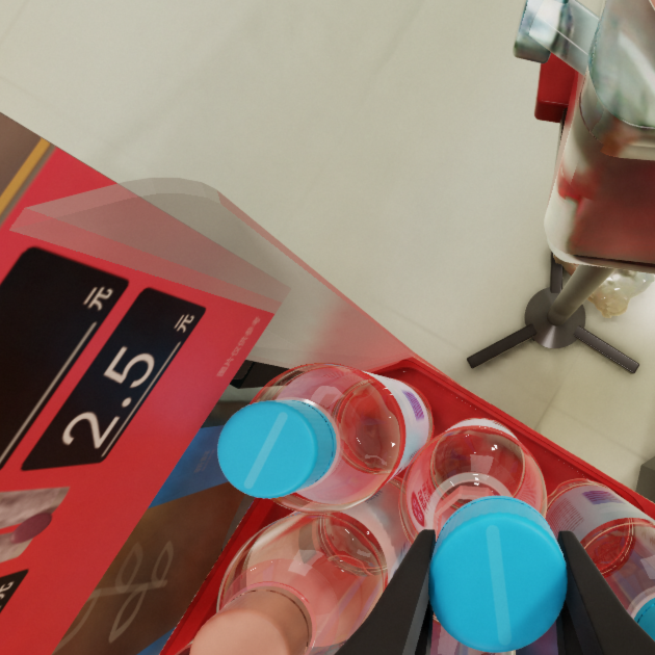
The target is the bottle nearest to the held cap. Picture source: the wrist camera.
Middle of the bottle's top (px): [469, 532]
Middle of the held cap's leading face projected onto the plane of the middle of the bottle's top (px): [494, 524]
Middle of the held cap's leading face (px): [496, 557]
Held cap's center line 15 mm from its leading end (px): [498, 576]
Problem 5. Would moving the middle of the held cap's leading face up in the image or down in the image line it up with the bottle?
Down
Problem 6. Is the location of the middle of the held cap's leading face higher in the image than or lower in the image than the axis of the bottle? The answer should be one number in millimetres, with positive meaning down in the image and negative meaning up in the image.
-2.3
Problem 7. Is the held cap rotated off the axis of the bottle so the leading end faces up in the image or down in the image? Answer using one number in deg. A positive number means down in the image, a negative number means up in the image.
0
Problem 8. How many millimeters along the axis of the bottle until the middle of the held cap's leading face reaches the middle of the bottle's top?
Hard to tell from nearly end-on: roughly 29 to 48 mm. A side view would help.
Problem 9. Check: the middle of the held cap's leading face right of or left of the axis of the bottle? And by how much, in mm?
7.4 mm right
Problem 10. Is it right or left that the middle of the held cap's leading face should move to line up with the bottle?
Left
